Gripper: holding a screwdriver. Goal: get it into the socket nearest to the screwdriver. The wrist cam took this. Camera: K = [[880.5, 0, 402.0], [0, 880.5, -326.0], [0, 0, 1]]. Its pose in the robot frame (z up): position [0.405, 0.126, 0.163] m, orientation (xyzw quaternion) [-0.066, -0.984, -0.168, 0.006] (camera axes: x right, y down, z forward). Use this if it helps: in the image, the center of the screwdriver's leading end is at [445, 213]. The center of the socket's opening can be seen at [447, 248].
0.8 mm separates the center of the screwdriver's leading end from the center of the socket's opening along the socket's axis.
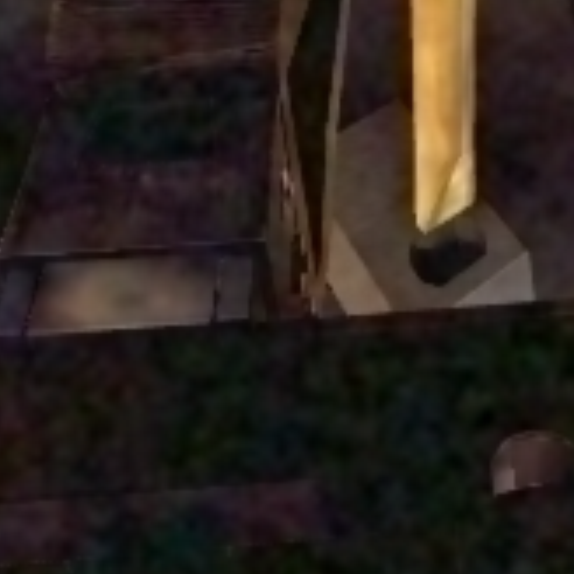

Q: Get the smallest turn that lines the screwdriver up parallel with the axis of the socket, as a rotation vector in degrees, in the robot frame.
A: [1, 0, 6]
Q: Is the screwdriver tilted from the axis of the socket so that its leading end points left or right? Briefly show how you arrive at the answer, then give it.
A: Leading end at [445, 213]
50 mm back along its center line: [443, 14]
If it were straight, that would be at [414, 13]
The difference has a component of 27.8 px right
At about 5.5 px/mm, that's 27.8 / 5.5 = 5.1 mm
Its rear end leans asin(5.1 / 50) = 6° that way, so its leading end points left
=> Left
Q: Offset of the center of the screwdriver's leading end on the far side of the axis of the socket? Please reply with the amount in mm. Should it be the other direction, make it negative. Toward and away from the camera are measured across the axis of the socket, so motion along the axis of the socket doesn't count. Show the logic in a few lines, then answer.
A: Leading end at [445, 213], socket at [447, 248]
Gap along the axis ≈ 0.8 mm
Pushed straight in, it lands at [445, 216]
Its miss has a component of 31.7 px away from the camera
Scale that way ≈ 4.69 px/mm
Offset = 31.7 / 4.69 = 6.8 mm
=> +6.8
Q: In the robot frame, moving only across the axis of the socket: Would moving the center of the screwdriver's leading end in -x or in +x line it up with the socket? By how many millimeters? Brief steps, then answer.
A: Move right ≈ -0.6 mm, along [-1.00, 0.00, -0.06]
Move away from the camera ≈ -6.7 mm, along [0.06, 0.00, -1.00]
x: -0.6 × -1.0 + -6.7 × 0.06 = 0.2 mm
=> 0.2 mm +x
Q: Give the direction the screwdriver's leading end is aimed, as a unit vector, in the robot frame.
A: [0.10, 0.99, -0.02]
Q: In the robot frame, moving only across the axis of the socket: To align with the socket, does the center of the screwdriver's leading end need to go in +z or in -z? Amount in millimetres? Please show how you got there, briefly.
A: Move right ≈ -0.6 mm, along [-1.00, 0.00, -0.06]
Move away from the camera ≈ -6.7 mm, along [0.06, 0.00, -1.00]
z: -0.6 × -0.06 + -6.7 × -1.0 = 6.7 mm
=> 6.7 mm +z
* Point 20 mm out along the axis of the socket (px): [435, 171]
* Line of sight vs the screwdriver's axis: 38°
